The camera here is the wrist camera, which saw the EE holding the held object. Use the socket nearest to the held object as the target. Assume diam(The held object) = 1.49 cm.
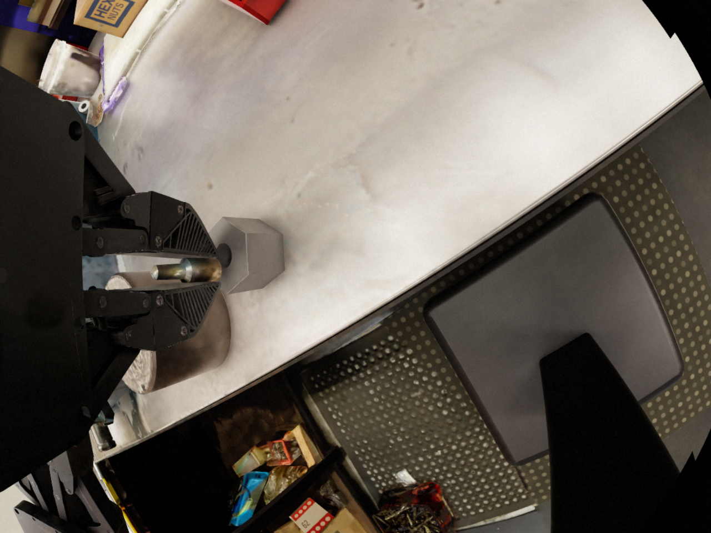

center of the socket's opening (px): (223, 255)
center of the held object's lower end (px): (214, 269)
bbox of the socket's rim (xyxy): [215, 242, 231, 268]
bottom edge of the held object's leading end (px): (214, 282)
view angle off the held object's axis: 53°
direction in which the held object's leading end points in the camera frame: [0.48, -0.03, 0.88]
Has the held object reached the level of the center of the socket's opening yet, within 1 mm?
no
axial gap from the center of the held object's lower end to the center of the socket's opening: 6.1 mm
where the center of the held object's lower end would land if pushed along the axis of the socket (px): (221, 269)
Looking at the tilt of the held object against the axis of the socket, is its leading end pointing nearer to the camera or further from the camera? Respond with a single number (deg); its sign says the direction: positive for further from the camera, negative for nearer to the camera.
-2
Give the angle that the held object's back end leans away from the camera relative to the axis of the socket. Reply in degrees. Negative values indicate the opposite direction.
2
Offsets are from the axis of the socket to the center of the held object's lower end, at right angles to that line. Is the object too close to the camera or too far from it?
Too far
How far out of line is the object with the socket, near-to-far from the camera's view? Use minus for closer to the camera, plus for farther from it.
+2.7 mm
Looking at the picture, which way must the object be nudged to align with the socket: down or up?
Up
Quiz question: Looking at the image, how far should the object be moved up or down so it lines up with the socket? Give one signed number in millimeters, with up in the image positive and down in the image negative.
+8.2 mm
